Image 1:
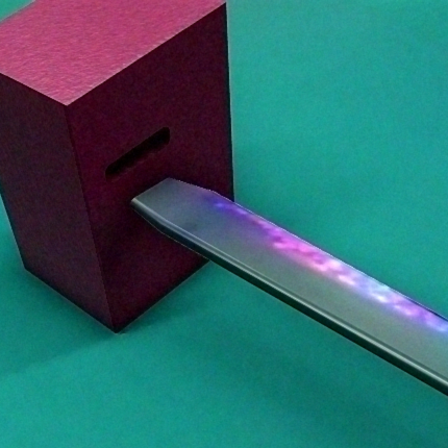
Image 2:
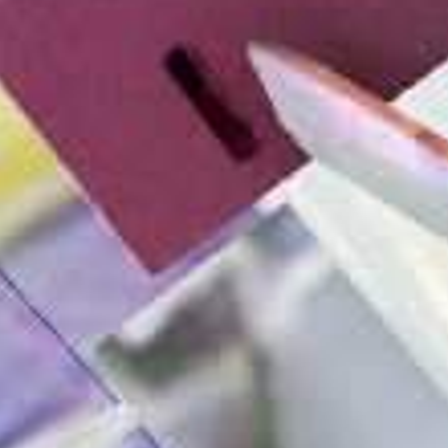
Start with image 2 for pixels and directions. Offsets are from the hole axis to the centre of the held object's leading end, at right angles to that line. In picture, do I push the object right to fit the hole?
No
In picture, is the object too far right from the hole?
Yes
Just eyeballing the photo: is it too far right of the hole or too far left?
It's too far right.
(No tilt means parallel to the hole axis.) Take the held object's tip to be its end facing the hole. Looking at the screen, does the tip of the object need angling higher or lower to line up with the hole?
Higher
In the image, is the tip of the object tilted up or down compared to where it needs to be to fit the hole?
down
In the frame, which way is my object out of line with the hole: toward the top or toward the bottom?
top
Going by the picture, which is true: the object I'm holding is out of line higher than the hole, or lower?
higher
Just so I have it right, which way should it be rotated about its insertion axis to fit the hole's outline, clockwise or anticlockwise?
Anticlockwise
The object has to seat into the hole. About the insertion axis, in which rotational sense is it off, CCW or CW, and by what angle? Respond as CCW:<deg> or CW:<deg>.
CW:9.8
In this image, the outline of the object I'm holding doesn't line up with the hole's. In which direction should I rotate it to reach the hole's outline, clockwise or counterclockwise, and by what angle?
Counterclockwise, 9.8°.
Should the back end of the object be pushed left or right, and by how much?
Left, 2.6°
